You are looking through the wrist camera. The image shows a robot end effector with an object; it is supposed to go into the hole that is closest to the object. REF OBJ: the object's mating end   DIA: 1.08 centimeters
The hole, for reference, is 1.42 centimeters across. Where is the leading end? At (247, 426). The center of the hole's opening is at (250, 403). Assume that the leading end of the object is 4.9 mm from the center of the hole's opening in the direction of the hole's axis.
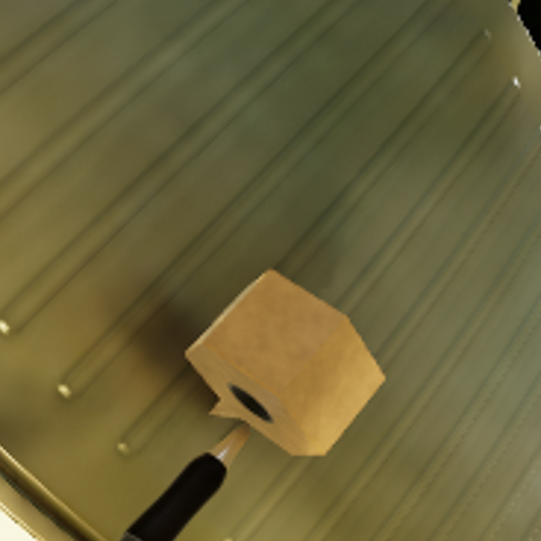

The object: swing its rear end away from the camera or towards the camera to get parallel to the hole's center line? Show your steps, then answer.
If it were straight, the object would be seen about 78° from end-on
It's seen about 59° from end-on
Its rear end leans 78 - 59 = 19° towards the camera, so its leading end points away from the camera
So: away
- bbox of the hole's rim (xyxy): [230, 386, 270, 420]
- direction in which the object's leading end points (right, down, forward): [0.54, -0.45, 0.71]
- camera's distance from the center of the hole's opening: 21.5 cm
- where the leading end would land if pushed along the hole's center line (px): (259, 413)
